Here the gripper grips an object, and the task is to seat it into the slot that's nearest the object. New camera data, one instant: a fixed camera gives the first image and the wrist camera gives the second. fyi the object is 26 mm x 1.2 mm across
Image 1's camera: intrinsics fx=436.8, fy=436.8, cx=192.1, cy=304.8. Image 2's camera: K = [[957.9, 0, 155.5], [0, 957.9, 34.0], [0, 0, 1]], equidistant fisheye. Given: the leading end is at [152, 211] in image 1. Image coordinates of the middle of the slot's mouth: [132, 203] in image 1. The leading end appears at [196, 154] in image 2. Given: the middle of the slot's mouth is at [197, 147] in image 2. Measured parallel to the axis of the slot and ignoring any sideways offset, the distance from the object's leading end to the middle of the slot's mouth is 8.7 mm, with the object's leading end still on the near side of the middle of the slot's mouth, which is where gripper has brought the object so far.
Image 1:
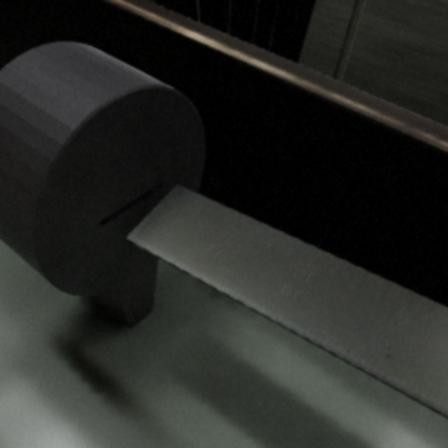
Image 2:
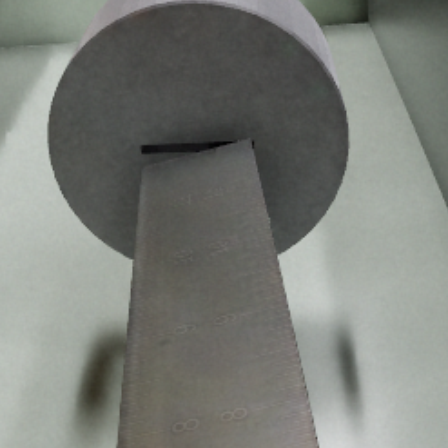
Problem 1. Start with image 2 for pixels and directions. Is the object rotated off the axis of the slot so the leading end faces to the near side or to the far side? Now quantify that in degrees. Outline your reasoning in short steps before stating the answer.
If it were straight, the object would be seen about 25° from end-on
It's seen about 21° from end-on
Its rear end leans 25 - 21 = 4° to the near side, so its leading end points to the far side
Answer: far side, 4 deg
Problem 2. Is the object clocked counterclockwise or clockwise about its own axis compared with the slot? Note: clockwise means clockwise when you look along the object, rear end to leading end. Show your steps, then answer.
Across its leading end, its midline runs from [141, 169] to [251, 140]
Matched to the slot, that would run from [139, 158] to [252, 150]
So it's rolled about 11° counterclockwise
Answer: counterclockwise
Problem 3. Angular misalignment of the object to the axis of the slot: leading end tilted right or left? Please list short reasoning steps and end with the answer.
Leading end at [196, 154]
50 mm back along its center line: [202, 251]
If it were straight, that would be at [182, 270]
The difference has a component of 17.8 px right
At about 5.51 px/mm, that's 17.8 / 5.51 = 3.2 mm
Its rear end leans asin(3.2 / 50) = 4° that way, so its leading end points left
Answer: left
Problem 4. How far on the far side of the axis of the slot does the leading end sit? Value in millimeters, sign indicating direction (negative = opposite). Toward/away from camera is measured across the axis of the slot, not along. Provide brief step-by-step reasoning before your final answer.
Image 2: leading end at [196, 154], slot at [197, 147]
Image 1: leading end at [152, 211], slot at [132, 203]
Let g be the gap along the axis, d the offset away from image 2's camera, and s the offset to the right in image 2
s ≈ 0.0 mm
In image 2 it looks 1.8 mm out along the axis: 0.42 g + 0.91 d = 1.8
In image 1 it looks 6.2 mm out along the axis: 0.81 g + 0.4 d + 0.43 s = 6.2
Solving: g = 8.6 mm, d = -2.0 mm
Answer: -2.0
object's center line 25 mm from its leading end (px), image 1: [216, 243]
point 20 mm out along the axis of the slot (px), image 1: [177, 234]
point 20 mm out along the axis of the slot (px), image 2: [192, 185]
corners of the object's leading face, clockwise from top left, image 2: [141, 166], [250, 138], [251, 142], [142, 171]
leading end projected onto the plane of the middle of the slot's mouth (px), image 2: [198, 139]
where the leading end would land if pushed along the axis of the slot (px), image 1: [133, 198]
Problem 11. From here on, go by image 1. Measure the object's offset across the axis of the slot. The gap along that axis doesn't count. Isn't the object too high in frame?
Yes
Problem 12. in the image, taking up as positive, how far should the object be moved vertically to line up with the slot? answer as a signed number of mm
-1.6 mm
